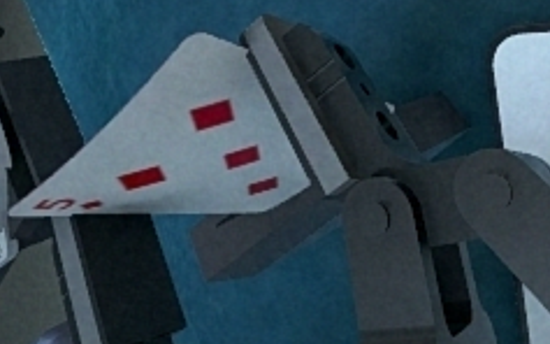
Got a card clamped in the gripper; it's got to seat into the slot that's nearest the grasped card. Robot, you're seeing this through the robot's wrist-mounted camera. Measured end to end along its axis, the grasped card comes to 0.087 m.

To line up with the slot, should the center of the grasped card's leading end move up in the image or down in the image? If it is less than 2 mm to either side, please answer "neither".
Down
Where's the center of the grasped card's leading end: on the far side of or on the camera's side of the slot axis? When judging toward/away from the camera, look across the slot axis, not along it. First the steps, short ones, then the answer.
Leading end at (329, 165), slot at (277, 183)
Gap along the axis ≈ 6.9 mm
Pushed straight in, it lands at (340, 167)
Its miss has a component of 61.2 px towards the camera
Scale that way ≈ 2.67 px/mm
Offset = 61.2 / 2.67 = 22.9 mm
Answer: Camera's side
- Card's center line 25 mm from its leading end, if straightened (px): (283, 158)
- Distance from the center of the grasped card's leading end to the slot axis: 24.1 mm
